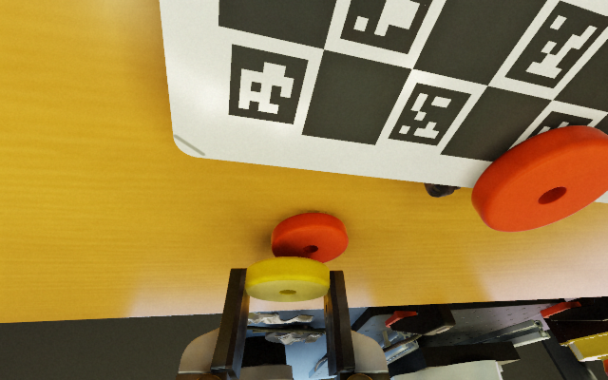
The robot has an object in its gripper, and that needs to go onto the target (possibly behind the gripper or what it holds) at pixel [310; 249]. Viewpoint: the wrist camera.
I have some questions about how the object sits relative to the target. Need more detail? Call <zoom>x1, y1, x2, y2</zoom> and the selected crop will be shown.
<zoom>210, 150, 430, 370</zoom>
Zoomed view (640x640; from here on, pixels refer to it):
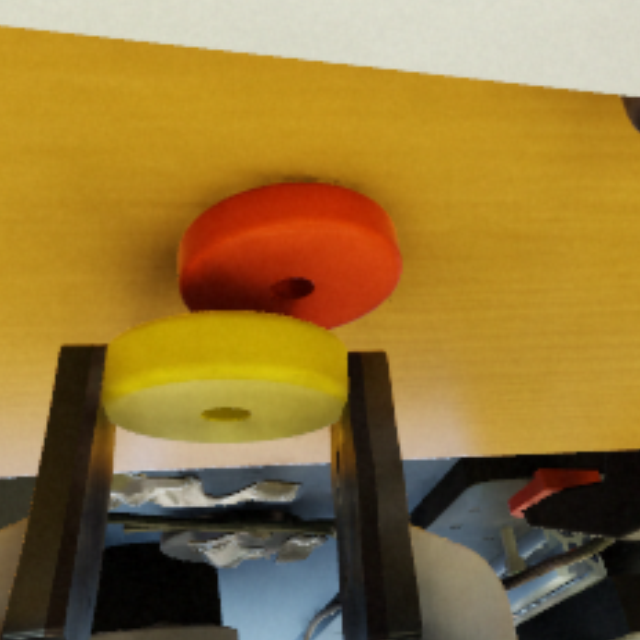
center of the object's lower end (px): (226, 353)
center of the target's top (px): (292, 289)
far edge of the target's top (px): (293, 340)
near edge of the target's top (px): (290, 227)
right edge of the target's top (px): (403, 278)
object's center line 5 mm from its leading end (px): (226, 386)
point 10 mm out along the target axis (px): (299, 345)
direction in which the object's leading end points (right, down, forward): [-0.02, -0.82, 0.58]
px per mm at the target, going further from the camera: 3.0
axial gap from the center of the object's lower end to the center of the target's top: 11.5 mm
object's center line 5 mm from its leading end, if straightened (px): (228, 384)
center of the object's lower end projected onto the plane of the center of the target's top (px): (223, 287)
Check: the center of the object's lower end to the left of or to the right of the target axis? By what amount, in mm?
11.5 mm left
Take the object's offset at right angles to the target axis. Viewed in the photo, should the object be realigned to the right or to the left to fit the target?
Right
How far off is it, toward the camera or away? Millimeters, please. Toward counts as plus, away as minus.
+2.9 mm
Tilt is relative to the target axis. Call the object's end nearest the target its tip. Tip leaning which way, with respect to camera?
Toward the camera.
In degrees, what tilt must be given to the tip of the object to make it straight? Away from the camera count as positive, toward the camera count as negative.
+6°
